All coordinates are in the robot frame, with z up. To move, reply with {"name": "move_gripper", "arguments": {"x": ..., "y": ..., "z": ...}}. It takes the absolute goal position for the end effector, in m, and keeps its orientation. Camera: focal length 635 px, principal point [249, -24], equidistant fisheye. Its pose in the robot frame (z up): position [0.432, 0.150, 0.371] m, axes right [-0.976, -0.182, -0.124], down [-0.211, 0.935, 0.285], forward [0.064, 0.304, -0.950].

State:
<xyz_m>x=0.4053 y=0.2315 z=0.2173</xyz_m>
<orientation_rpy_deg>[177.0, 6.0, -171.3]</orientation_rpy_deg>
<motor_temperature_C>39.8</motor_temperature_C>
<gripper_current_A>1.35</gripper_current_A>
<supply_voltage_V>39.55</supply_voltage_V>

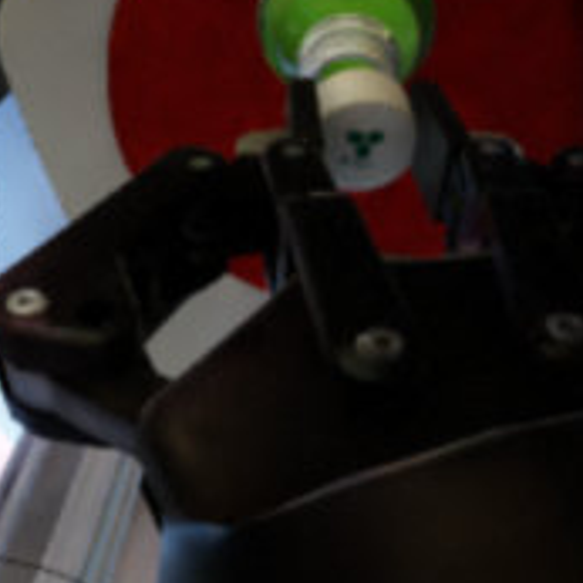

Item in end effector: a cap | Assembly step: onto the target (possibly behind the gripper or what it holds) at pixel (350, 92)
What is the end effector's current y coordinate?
0.2315

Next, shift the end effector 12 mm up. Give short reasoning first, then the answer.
Now at x=0.4053 y=0.2315 z=0.2173
Move by x=0.0000 y=0.0000 z=0.0120
x: 0.4053 + 0.0000 = 0.4053
y: 0.2315 + 0.0000 = 0.2315
z: 0.2173 + 0.0120 = 0.2293
Answer: {"name": "move_gripper", "arguments": {"x": 0.4053, "y": 0.2315, "z": 0.2293}}
